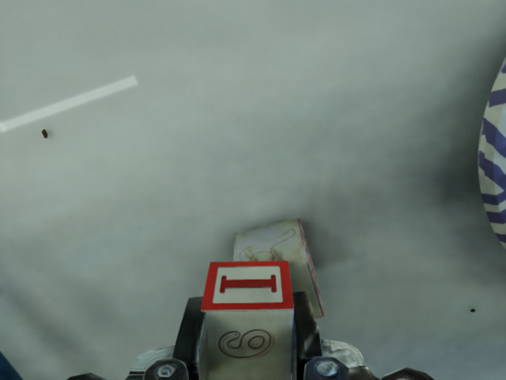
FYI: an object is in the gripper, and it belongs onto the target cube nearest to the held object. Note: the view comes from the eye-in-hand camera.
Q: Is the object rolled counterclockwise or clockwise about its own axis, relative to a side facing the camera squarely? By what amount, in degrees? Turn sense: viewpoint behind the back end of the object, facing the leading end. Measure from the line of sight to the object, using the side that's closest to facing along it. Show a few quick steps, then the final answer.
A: Across its leading end, its midline runs from (211, 294) to (287, 294)
Square to the camera, that would run from (211, 294) to (287, 295)
So it's rolled about 1° counterclockwise
So: Counterclockwise, 1 deg
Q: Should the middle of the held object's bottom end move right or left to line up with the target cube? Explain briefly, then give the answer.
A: Leading end at (249, 294), target cube at (279, 297)
Gap along the axis ≈ 2.4 mm
Pushed straight on, it lands at (249, 290)
Its miss has a component of 30.1 px left
Scale that way ≈ 2.52 px/mm
Offset = 30.1 / 2.52 = 11.9 mm
So: Right
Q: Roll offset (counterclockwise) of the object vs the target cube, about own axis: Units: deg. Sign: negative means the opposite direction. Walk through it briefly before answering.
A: Across its leading end, its midline runs from (211, 294) to (287, 294)
Matched to the target cube, that would run from (213, 303) to (285, 285)
So it's rolled about 17° clockwise
So: -17
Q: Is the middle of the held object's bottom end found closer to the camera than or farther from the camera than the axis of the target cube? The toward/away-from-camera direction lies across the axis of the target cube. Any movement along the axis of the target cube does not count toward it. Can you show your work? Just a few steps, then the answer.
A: Leading end at (249, 294), target cube at (279, 297)
Gap along the axis ≈ 2.4 mm
Pushed straight on, it lands at (249, 290)
Its miss has a component of 8.5 px closer to the camera
Scale that way ≈ 1.99 px/mm
Offset = 8.5 / 1.99 = 4.3 mm
So: Closer
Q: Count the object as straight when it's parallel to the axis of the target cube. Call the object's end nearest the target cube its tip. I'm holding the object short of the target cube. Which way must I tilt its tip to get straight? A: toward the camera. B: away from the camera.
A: A
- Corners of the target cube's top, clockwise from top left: (231, 277), (308, 258), (325, 317), (254, 333)
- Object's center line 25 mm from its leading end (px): (248, 338)
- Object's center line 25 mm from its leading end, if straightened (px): (249, 343)
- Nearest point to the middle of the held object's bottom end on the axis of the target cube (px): (280, 302)
